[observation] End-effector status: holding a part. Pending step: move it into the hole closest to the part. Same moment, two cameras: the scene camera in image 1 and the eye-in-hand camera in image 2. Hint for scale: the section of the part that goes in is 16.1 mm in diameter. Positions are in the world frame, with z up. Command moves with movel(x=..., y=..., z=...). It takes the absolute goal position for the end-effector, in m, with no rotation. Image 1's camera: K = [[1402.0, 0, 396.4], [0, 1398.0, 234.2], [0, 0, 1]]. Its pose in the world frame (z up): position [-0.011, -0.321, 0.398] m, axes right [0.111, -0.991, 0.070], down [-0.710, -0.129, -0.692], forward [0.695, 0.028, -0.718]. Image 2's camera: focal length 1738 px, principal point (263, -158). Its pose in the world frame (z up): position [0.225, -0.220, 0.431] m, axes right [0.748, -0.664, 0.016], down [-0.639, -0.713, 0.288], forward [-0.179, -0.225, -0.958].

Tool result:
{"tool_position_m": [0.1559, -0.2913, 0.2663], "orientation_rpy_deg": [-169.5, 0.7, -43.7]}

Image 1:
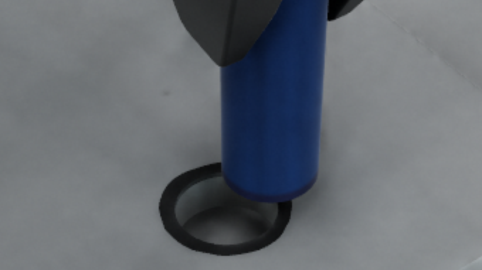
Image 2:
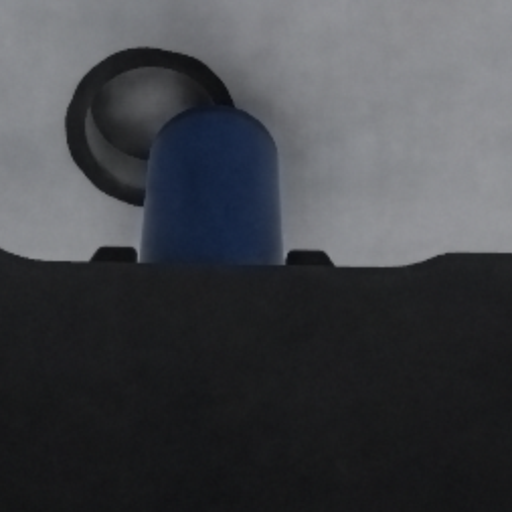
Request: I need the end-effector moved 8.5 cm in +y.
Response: movel(x=0.1559, y=-0.2063, z=0.2663)

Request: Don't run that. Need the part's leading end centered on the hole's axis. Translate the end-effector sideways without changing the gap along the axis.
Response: movel(x=0.1513, y=-0.2848, z=0.2663)
